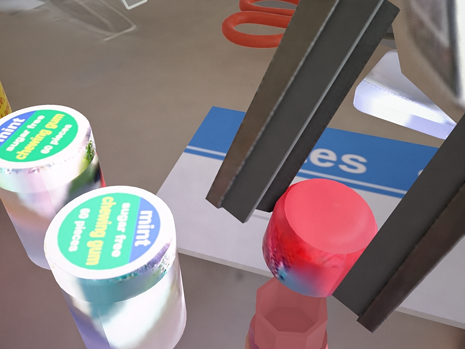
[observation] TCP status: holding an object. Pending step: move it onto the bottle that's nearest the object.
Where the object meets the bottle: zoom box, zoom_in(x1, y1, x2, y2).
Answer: zoom_in(210, 109, 450, 349)
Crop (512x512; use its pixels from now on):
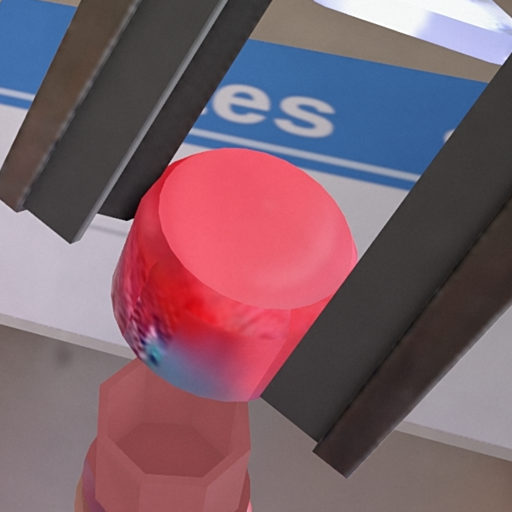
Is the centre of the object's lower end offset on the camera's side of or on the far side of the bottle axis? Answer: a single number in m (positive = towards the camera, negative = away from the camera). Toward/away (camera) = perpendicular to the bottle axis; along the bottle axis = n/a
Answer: -0.0062
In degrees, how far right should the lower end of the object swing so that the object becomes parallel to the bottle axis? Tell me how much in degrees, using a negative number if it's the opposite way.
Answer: 11
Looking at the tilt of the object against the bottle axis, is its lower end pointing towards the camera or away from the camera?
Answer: Away
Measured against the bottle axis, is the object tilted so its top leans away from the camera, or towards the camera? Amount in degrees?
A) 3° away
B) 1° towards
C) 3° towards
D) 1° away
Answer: C
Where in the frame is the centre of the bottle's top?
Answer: [173, 415]
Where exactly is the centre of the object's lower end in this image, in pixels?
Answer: [212, 307]
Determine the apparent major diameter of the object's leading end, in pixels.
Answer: 214
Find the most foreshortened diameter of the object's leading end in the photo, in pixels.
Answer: 166
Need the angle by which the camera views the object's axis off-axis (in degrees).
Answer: 37
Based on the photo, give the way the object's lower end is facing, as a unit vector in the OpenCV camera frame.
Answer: [-0.16, 0.66, 0.74]
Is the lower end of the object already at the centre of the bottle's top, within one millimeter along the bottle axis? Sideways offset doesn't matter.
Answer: No
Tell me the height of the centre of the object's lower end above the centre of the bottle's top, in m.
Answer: 0.0185
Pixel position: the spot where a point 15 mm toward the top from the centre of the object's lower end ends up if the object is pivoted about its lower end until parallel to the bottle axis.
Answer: [223, 234]
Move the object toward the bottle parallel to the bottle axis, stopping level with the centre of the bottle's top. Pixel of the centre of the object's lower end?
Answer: [201, 384]
